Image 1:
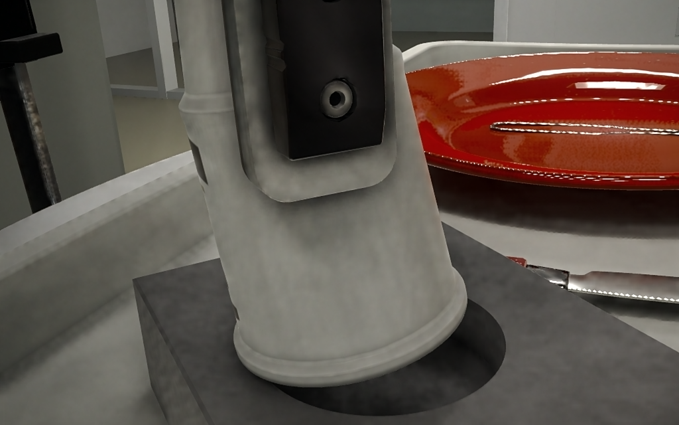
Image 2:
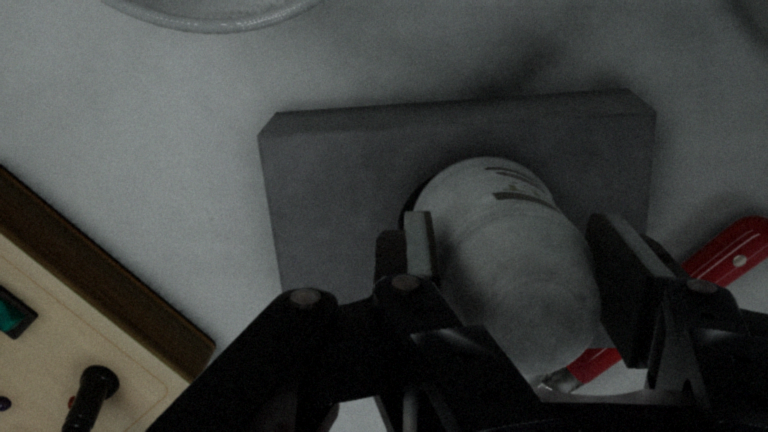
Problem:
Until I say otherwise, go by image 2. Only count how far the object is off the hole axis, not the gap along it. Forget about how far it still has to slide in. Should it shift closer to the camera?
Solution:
No
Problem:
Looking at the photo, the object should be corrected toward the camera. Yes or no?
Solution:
No
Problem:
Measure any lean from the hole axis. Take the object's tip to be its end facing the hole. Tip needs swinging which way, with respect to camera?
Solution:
Toward the camera.
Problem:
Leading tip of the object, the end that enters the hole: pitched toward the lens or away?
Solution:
Away
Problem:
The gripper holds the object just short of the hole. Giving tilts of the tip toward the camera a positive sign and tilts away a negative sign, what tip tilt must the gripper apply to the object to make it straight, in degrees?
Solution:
+8.2°
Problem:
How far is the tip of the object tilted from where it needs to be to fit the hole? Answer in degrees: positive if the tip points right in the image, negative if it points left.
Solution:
-6.0°
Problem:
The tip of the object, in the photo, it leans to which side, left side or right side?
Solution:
left
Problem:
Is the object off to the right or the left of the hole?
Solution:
It's off to the right.
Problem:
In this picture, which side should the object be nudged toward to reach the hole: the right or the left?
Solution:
It should be nudged toward the left.
